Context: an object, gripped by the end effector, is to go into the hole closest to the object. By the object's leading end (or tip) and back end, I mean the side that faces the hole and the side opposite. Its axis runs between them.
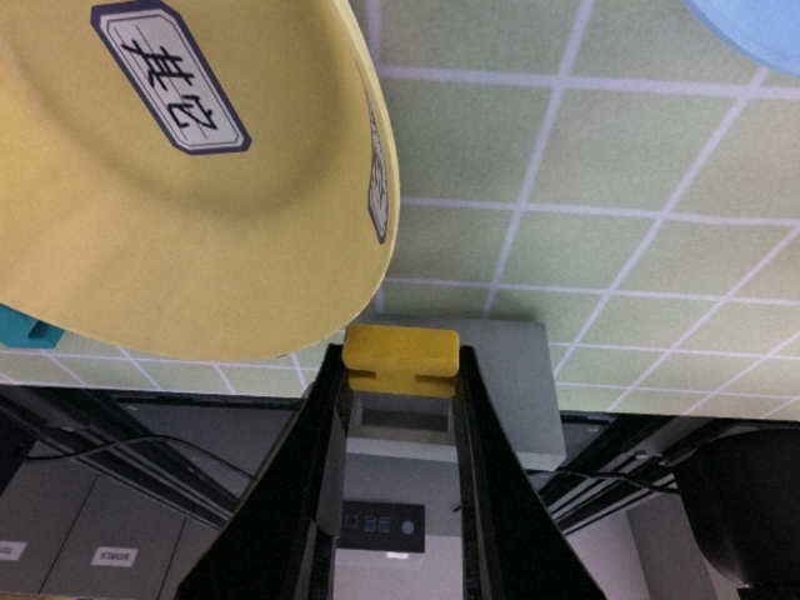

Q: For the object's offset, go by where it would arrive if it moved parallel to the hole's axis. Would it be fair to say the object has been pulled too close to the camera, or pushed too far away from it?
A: pushed
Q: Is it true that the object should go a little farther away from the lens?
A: No
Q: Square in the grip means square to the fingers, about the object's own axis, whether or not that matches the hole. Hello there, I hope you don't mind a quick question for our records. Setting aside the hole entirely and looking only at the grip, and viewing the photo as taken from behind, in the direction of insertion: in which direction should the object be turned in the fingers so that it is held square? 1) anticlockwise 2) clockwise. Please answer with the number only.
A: 1
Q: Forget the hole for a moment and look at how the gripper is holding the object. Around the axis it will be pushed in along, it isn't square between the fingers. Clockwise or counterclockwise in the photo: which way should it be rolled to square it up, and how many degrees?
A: counterclockwise, 4 degrees
